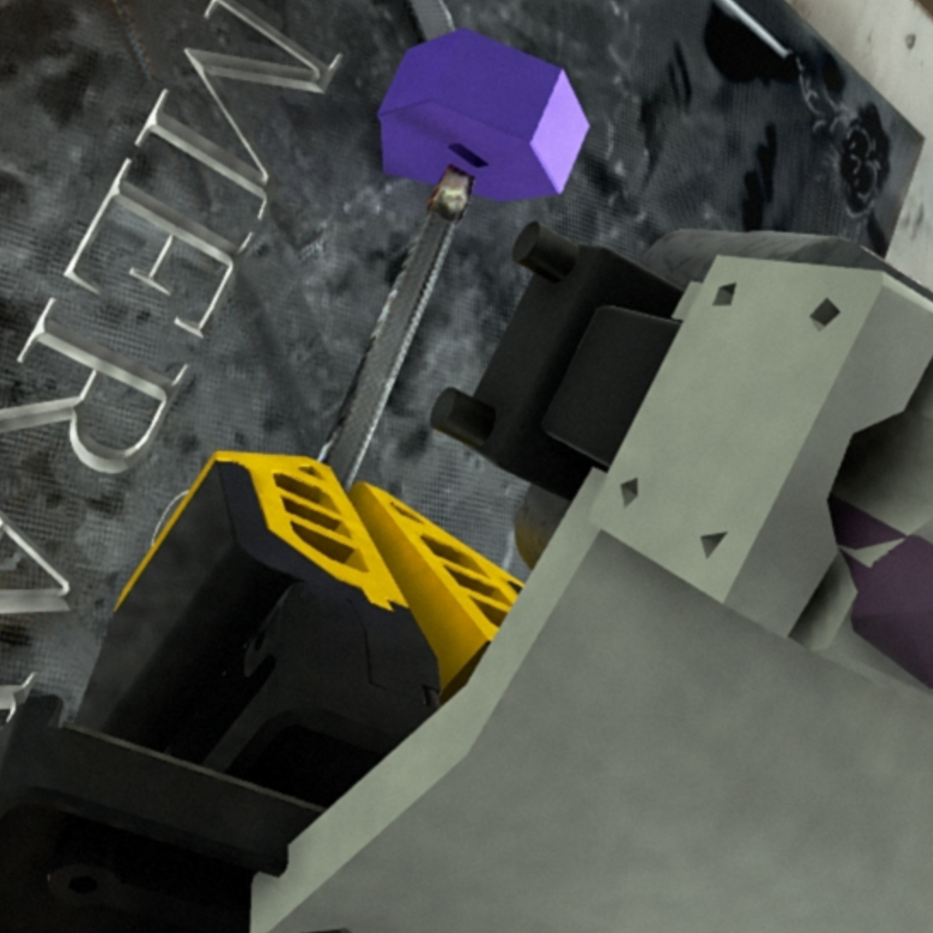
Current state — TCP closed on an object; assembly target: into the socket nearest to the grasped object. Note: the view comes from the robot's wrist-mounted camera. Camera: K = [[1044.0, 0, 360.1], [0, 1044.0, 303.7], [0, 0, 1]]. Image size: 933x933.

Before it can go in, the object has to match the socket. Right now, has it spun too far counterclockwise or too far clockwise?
counterclockwise
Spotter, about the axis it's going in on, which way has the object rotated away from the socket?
Counterclockwise
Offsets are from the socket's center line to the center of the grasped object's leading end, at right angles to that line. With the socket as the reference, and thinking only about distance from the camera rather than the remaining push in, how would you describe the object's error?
Closer to the camera than the target
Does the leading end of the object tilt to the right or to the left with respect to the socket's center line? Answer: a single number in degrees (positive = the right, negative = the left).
-1
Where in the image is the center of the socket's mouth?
(467, 155)
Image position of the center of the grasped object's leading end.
(462, 170)
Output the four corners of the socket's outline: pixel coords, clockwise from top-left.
(444, 145), (458, 142), (490, 165), (476, 168)
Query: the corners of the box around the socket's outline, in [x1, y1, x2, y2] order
[444, 142, 490, 168]
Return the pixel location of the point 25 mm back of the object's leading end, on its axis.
(415, 281)
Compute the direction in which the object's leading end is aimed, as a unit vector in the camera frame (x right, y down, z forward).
[0.39, -0.90, 0.21]
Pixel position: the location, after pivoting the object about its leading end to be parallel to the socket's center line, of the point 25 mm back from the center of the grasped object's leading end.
(414, 280)
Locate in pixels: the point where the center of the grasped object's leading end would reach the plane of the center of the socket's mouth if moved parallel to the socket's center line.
(471, 150)
